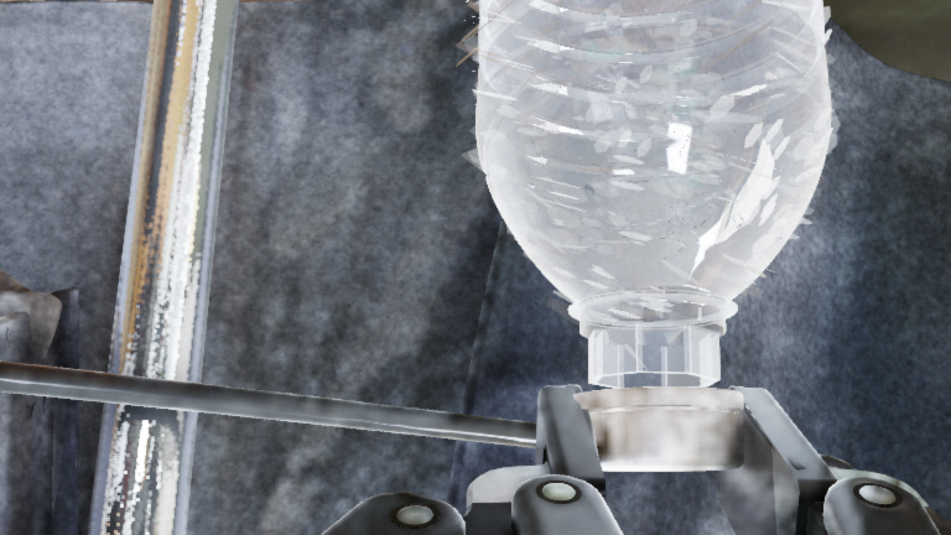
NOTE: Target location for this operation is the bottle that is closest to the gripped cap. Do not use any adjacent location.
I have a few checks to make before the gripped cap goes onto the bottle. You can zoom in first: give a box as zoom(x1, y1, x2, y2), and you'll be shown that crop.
zoom(560, 260, 800, 500)
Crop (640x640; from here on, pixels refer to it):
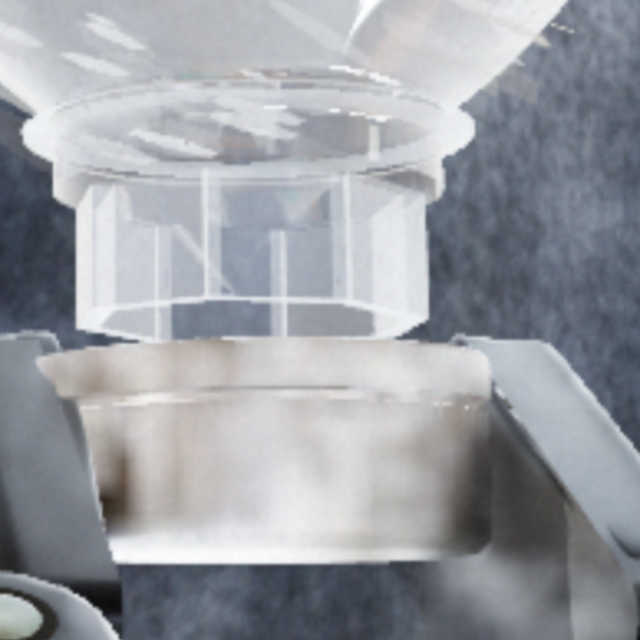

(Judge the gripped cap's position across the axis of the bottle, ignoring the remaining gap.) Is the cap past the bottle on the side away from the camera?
No

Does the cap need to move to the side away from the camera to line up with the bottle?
Yes

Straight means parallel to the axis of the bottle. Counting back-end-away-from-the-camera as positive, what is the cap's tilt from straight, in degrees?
2 degrees

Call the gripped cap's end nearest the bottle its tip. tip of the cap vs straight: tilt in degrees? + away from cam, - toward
-2°

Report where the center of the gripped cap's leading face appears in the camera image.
(253, 362)

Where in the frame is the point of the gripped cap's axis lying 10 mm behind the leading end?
(260, 525)

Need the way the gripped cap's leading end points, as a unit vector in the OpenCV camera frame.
[0.00, -0.97, 0.24]

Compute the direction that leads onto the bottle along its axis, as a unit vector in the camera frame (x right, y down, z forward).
[0.03, -0.97, 0.26]

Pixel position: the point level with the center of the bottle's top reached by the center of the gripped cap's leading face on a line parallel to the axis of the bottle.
(252, 306)
